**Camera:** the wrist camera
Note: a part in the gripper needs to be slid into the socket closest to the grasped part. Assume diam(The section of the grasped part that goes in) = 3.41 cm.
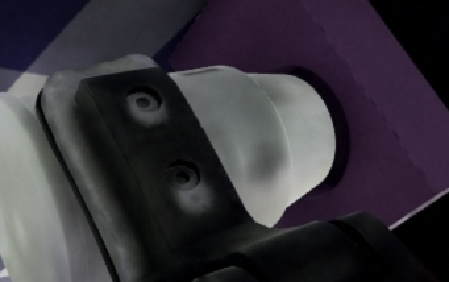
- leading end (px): (298, 130)
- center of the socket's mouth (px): (292, 133)
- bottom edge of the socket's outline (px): (313, 199)
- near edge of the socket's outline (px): (345, 116)
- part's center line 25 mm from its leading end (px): (217, 154)
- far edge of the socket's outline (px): (246, 147)
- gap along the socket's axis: 9 mm
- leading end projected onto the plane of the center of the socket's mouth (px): (319, 123)
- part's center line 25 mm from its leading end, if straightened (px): (227, 152)
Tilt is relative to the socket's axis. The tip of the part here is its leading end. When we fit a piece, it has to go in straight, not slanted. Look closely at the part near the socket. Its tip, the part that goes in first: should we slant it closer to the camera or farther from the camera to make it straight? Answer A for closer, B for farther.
B
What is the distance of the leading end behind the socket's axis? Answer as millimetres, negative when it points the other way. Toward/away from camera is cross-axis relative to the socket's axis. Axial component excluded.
-10
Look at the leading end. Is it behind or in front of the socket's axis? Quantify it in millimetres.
in front, 10 mm
